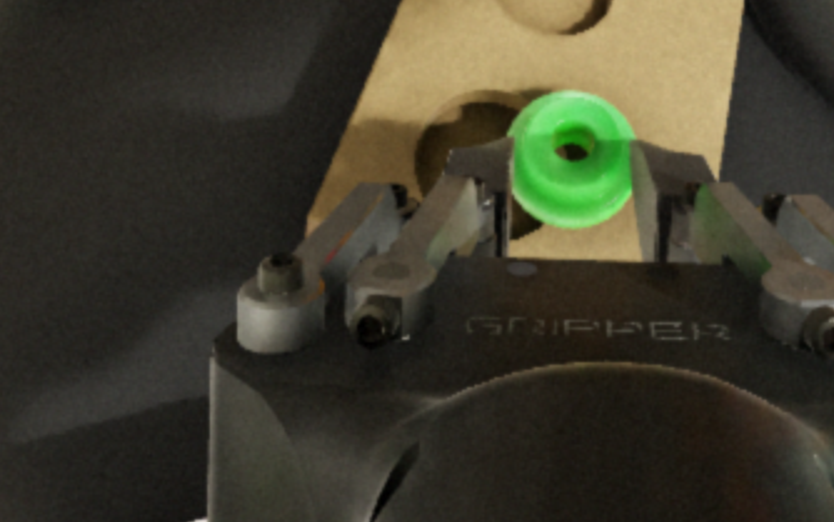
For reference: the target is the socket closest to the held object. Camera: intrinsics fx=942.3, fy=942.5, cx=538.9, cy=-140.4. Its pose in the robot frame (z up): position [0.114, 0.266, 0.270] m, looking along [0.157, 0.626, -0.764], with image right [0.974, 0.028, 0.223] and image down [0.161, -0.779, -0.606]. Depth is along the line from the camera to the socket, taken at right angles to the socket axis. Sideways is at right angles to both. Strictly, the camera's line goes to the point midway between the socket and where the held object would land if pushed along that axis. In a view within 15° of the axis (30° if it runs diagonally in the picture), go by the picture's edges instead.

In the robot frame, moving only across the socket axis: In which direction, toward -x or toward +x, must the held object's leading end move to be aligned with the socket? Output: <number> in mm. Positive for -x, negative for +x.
+19

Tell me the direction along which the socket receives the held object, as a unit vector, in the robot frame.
[0.00, 0.00, -1.00]

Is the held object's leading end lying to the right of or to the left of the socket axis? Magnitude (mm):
Right, 16 mm

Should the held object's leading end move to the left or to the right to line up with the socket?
Left

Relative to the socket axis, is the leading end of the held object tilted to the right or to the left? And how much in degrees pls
Right, 12 deg

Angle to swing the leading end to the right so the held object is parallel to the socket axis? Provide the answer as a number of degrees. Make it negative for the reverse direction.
-12

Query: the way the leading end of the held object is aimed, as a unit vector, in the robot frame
[0.21, -0.04, -0.98]

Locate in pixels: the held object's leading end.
[570, 162]

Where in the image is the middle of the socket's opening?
[492, 162]

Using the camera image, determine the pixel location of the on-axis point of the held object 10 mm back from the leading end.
[572, 145]

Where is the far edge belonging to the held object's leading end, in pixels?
[600, 108]

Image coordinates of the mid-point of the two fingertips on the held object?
[571, 144]

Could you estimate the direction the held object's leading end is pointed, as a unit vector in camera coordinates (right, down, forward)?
[-0.01, 0.65, 0.76]

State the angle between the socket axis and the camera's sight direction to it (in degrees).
23 deg

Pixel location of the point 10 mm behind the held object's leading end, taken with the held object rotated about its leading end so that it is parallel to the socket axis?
[580, 147]

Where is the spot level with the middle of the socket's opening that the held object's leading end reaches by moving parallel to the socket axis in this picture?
[565, 170]
